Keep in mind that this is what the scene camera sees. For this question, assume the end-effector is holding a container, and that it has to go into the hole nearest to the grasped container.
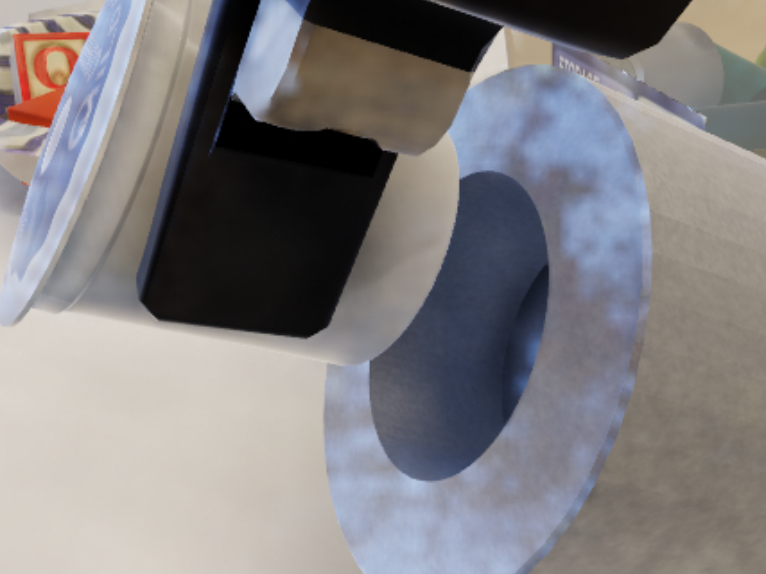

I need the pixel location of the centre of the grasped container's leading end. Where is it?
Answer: [383, 240]
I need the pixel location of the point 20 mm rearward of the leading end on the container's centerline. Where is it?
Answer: [259, 193]
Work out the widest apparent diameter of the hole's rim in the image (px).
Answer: 319
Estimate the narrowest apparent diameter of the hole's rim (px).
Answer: 165
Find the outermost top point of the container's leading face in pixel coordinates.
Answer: [426, 118]
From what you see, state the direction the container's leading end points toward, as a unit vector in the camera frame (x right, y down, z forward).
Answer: [0.84, 0.32, 0.44]
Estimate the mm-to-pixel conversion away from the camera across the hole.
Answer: 3.5
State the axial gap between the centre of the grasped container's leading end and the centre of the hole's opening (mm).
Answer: 14.1
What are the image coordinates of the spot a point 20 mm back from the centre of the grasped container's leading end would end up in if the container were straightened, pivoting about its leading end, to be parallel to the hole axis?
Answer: [255, 200]
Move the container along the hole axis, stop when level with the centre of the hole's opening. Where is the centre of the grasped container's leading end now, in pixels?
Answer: [464, 266]
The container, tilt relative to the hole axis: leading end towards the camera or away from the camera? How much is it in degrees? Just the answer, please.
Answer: 1 degree away
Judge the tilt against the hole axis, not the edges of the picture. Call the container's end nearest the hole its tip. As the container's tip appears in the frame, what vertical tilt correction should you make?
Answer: Tip tilted up
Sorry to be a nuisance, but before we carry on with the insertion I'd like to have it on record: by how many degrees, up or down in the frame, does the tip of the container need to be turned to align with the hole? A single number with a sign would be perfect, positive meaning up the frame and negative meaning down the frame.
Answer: +3°
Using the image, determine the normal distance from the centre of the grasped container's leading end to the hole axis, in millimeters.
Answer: 8.6
